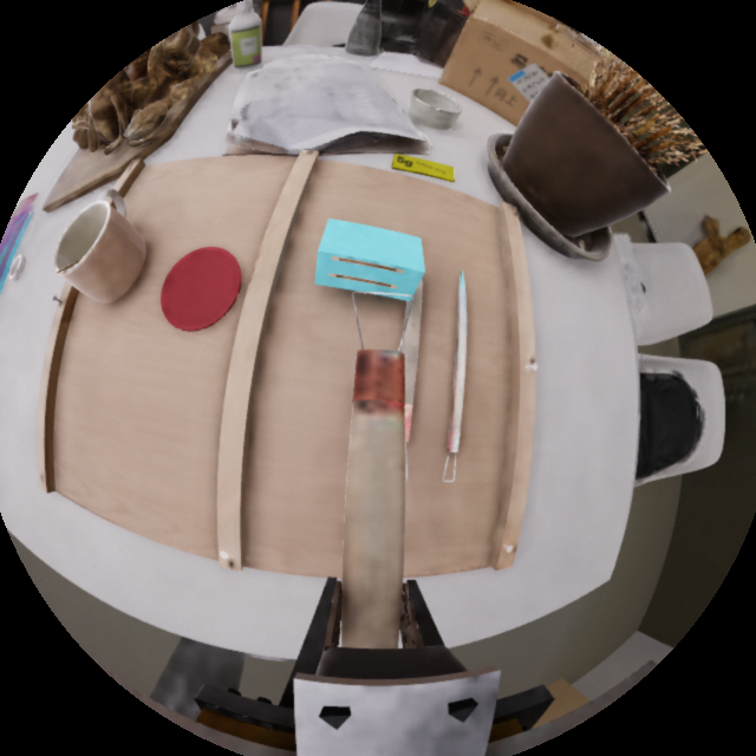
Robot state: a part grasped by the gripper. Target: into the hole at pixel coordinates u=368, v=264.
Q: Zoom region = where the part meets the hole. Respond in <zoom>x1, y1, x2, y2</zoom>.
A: <zoom>190, 170, 550, 530</zoom>
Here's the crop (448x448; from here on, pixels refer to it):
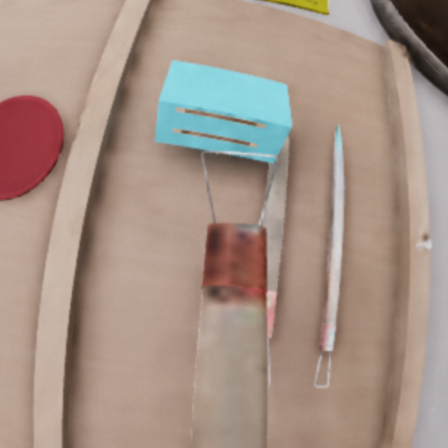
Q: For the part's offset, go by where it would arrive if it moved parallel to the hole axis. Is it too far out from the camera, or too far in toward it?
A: Too far out from the camera, 3.6 mm.
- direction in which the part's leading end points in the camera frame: [0.04, -0.89, 0.46]
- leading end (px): [240, 152]
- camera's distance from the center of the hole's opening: 20.4 cm
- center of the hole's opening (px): [221, 117]
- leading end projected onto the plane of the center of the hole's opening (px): [241, 123]
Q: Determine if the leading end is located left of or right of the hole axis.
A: right
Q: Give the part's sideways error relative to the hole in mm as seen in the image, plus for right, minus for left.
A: +11.8 mm
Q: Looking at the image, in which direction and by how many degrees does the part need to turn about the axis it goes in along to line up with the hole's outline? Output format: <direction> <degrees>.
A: clockwise 10
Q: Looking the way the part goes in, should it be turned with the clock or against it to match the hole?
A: With it
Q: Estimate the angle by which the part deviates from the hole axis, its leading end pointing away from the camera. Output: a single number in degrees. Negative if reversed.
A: 0
